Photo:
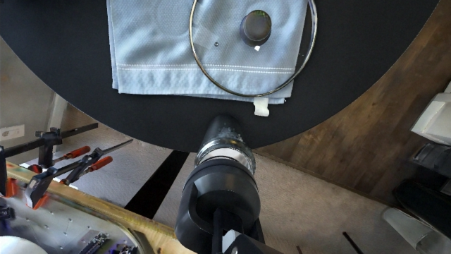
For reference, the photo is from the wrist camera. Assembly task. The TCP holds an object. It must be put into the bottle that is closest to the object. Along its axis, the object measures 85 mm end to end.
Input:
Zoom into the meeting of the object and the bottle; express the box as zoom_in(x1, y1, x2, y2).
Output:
zoom_in(150, 110, 260, 220)
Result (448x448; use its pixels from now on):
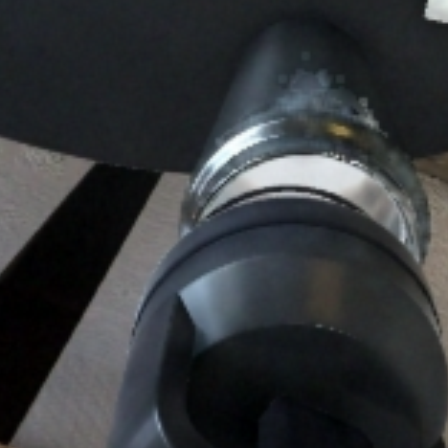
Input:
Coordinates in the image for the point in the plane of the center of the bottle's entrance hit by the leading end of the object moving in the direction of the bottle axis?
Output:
(287, 268)
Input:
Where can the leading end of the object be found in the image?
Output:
(286, 290)
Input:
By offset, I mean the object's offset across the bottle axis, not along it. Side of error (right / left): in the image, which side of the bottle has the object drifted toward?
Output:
Left
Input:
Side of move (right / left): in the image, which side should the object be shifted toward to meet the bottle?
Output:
Right
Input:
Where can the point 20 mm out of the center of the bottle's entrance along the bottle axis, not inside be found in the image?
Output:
(304, 297)
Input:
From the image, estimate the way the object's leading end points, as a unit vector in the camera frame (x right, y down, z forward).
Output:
[-0.04, -0.23, 0.97]
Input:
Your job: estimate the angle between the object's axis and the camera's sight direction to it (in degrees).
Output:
32.1
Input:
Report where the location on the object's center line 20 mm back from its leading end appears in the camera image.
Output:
(287, 333)
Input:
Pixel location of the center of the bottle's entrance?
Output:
(304, 261)
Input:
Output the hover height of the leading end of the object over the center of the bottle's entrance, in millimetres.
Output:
12
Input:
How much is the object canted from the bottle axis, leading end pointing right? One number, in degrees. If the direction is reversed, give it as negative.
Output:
-2.0
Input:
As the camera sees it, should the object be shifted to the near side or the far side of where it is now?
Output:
the near side
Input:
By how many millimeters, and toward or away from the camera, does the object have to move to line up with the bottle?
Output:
3 mm toward the camera.
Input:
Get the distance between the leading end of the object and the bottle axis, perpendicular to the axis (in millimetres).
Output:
6
